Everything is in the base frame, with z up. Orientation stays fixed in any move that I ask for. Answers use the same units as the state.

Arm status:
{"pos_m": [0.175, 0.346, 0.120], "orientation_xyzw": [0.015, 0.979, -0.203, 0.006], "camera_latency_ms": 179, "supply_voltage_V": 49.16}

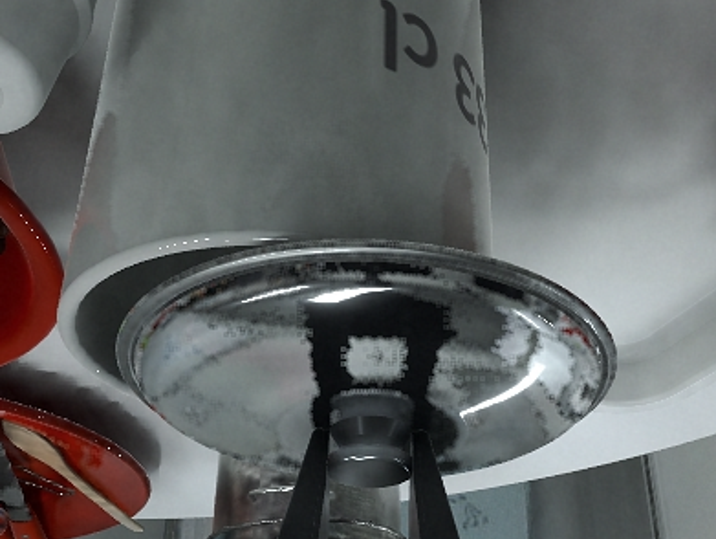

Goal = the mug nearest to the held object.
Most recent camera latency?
179 ms

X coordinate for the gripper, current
0.175

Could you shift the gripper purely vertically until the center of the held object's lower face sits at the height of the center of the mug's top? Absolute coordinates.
[0.175, 0.346, 0.118]
